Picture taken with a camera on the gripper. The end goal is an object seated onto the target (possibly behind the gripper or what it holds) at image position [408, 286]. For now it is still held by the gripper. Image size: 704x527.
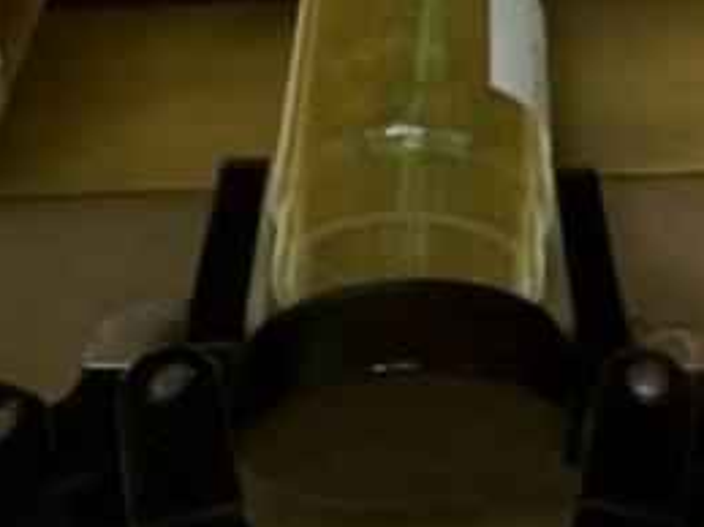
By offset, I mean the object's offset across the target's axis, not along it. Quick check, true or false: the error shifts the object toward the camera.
False
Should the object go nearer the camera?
Yes
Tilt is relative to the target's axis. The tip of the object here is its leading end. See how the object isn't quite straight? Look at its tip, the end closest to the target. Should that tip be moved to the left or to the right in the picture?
Right
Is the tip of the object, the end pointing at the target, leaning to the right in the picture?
No
